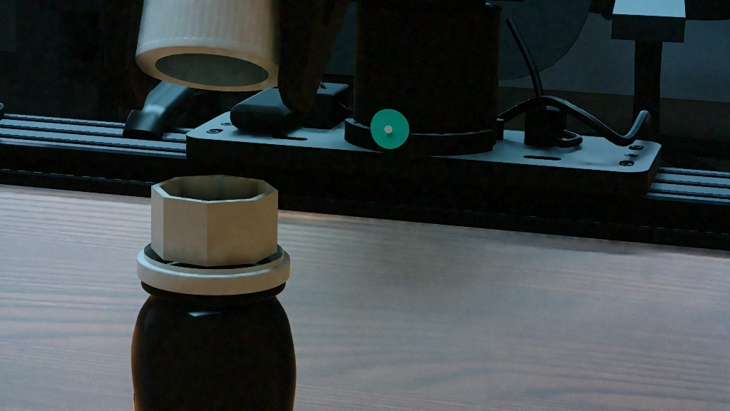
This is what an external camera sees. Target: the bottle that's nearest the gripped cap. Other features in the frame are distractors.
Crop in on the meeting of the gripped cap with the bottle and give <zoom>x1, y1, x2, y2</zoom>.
<zoom>20, 0, 320, 300</zoom>
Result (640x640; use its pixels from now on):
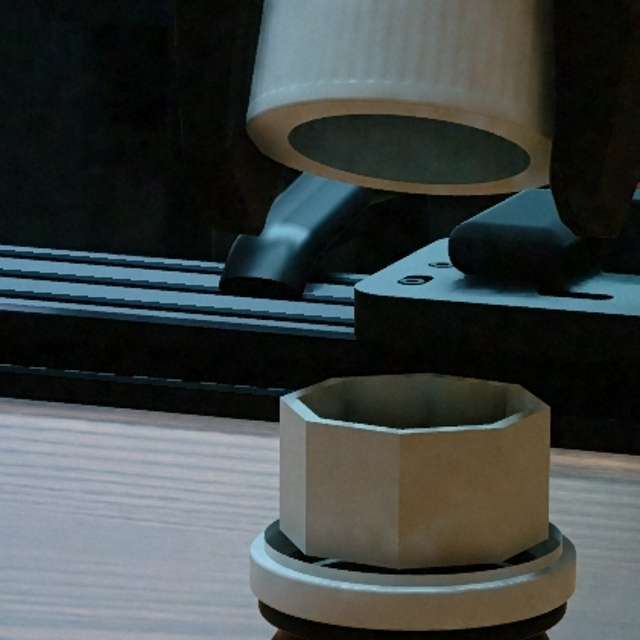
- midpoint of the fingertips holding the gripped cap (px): x=408, y=166
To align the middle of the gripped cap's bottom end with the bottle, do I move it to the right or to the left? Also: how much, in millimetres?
right, 1 mm
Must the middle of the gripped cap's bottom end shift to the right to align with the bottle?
yes
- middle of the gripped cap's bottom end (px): x=409, y=150
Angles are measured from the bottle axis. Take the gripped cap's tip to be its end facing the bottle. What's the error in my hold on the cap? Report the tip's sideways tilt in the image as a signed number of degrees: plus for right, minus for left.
-5°
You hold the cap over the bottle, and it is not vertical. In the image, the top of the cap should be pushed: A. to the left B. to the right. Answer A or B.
A
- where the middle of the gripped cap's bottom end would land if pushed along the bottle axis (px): x=407, y=389
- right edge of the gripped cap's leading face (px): x=573, y=166
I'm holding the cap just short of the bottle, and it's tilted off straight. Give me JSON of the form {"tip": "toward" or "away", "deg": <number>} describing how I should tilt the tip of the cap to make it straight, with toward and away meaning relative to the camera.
{"tip": "away", "deg": 25}
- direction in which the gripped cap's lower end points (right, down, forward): [-0.08, 0.97, -0.21]
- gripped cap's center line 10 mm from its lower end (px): x=419, y=44
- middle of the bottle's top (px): x=415, y=402
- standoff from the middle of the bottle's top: 22 mm
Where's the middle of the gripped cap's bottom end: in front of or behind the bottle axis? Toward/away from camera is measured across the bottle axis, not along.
behind
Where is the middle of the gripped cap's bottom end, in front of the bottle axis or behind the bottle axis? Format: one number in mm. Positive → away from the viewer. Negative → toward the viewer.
5
